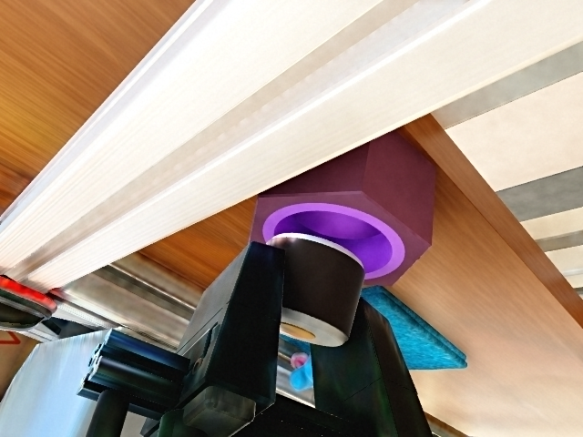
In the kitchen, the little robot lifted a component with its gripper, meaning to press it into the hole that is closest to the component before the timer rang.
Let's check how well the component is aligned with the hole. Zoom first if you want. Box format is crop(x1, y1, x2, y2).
crop(230, 120, 460, 350)
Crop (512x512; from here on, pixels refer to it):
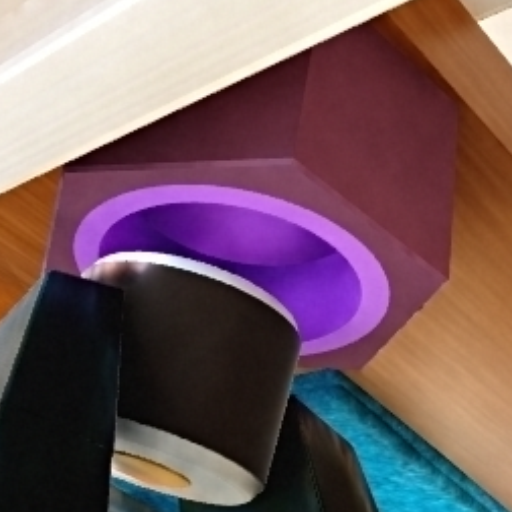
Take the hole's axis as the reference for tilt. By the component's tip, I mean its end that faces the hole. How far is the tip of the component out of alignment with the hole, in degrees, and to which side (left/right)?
5 degrees, right
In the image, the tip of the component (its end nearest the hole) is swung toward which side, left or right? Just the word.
right
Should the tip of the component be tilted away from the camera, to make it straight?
Yes
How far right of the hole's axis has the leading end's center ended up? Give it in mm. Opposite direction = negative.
-4.0
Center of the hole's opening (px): x=226, y=280
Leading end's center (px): x=193, y=299
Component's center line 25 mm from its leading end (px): x=140, y=470
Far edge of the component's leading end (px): x=189, y=334
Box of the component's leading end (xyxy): [91, 246, 300, 346]
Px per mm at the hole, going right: 7.0
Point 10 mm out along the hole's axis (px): x=214, y=342
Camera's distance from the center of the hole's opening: 14.1 cm
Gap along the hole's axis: 4.1 mm
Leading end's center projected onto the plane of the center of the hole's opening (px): x=199, y=275
